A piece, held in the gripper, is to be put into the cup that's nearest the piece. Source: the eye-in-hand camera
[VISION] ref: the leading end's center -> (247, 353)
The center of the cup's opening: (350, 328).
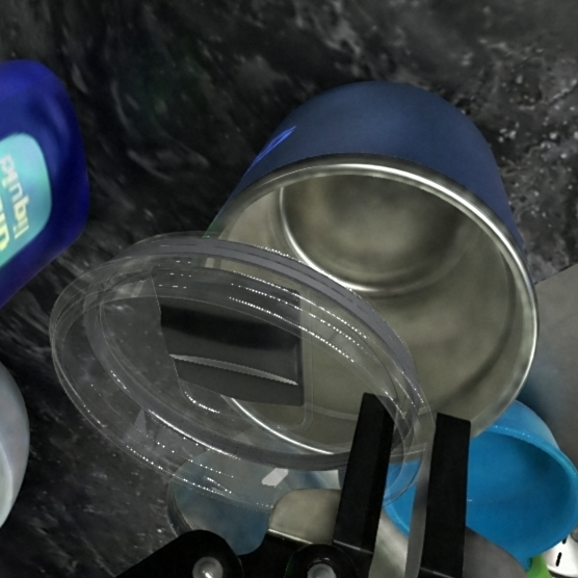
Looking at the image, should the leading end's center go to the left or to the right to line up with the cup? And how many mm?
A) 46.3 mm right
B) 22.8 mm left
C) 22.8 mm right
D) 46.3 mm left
C

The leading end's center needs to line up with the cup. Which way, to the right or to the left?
right

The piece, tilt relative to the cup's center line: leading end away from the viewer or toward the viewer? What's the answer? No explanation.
toward

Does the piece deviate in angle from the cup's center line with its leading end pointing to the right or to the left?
right

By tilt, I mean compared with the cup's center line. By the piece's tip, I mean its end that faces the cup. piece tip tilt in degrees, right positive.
2

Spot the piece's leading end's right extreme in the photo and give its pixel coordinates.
(412, 408)

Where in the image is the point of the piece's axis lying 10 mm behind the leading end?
(234, 387)

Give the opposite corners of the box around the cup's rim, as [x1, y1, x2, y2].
[195, 175, 526, 458]

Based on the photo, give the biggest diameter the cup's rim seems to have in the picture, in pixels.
334 px

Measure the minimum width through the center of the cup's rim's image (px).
279 px

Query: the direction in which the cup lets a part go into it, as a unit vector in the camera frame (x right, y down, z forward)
[0.25, -0.40, 0.88]

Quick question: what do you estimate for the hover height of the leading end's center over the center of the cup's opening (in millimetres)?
18.0 mm

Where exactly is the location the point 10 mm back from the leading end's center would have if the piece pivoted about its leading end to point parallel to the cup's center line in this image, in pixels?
(238, 377)

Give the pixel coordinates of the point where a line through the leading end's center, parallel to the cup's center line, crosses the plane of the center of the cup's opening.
(262, 316)
